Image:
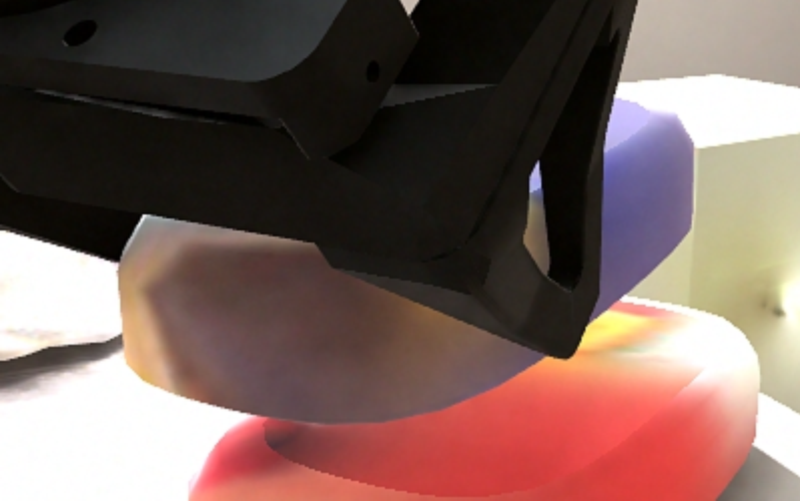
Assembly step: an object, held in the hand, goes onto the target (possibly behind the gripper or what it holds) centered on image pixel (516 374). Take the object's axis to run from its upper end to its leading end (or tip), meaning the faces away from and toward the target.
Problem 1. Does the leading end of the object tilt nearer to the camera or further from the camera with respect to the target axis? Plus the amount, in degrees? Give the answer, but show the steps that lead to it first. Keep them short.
If it were straight, the object would be seen about 73° from end-on
It's seen about 69° from end-on
Its upper end leans 73 - 69 = 4° nearer to the camera, so its leading end points further from the camera
Answer: 4° further

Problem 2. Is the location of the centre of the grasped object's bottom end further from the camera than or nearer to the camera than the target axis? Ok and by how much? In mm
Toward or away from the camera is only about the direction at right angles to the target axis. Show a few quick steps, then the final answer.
Leading end at x=448, y=288, target at x=516, y=374
Gap along the axis ≈ 27.0 mm
Pushed straight on, it lands at x=443, y=419
Its miss has a component of 45.9 px nearer to the camera
Scale that way ≈ 1.79 px/mm
Offset = 45.9 / 1.79 = 25.6 mm
Answer: 25.6 mm nearer
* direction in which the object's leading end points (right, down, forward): [-0.01, 0.97, 0.23]
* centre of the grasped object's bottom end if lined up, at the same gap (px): x=521, y=255
